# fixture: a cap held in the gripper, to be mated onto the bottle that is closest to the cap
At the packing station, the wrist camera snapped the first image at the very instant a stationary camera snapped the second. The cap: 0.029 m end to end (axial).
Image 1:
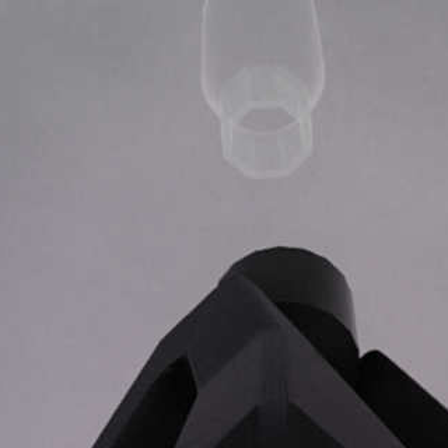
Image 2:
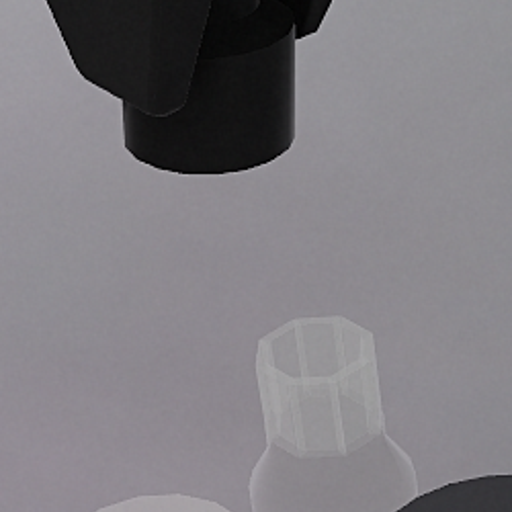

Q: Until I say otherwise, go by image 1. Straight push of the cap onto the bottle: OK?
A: No. Tilt the cap's rear end 6° to the far side, pivoting on its leading end. Shift the cap 8.1 mm to the near side. Then slide it straight on.
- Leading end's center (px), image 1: x=282, y=307
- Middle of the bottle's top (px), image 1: x=267, y=140
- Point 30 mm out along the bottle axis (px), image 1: x=275, y=261
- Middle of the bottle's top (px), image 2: x=313, y=349
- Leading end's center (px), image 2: x=208, y=135
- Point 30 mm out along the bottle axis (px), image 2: x=284, y=118
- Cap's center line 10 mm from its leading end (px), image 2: x=205, y=49
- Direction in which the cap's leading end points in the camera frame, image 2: [0.08, 0.85, 0.52]
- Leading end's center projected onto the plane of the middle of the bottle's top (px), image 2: x=243, y=356
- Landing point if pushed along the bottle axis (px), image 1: x=274, y=186
